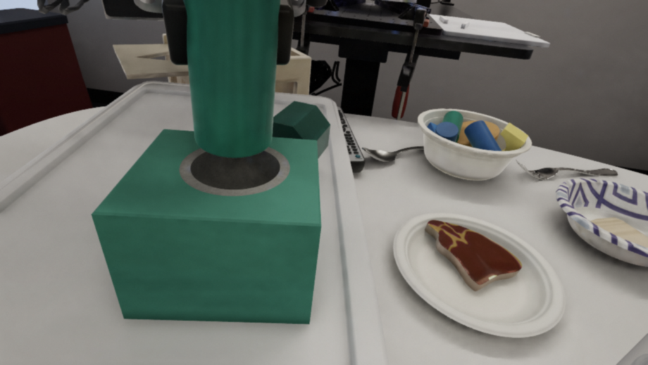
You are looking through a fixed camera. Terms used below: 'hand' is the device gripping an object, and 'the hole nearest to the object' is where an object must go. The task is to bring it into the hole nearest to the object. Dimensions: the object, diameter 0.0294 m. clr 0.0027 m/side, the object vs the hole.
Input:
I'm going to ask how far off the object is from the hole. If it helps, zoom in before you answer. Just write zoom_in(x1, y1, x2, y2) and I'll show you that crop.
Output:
zoom_in(130, 0, 390, 260)
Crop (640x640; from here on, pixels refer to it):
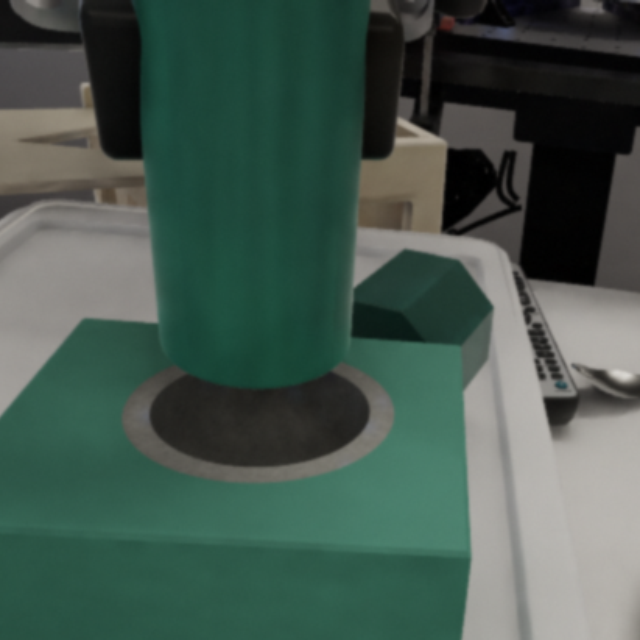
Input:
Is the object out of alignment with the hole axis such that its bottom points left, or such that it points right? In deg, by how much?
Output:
left, 1 degree
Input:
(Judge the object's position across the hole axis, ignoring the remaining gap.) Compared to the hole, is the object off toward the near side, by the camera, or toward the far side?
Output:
Toward the far side, 3.2 mm.
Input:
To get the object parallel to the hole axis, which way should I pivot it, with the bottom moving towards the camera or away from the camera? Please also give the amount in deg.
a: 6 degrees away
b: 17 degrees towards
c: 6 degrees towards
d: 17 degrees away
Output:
c
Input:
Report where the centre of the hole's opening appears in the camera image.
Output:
x=262, y=408
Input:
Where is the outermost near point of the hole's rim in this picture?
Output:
x=265, y=467
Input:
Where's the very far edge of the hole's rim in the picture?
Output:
x=260, y=359
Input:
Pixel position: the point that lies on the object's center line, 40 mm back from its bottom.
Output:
x=252, y=76
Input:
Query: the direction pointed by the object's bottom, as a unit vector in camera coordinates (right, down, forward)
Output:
[-0.14, 0.79, 0.60]
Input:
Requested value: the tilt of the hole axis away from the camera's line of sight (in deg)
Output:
60 degrees
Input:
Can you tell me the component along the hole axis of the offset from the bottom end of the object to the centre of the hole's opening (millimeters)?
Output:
10.8 mm
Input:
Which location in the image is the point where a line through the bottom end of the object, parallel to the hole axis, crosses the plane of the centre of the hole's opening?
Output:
x=259, y=398
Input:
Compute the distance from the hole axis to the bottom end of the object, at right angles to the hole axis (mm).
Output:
3.2 mm
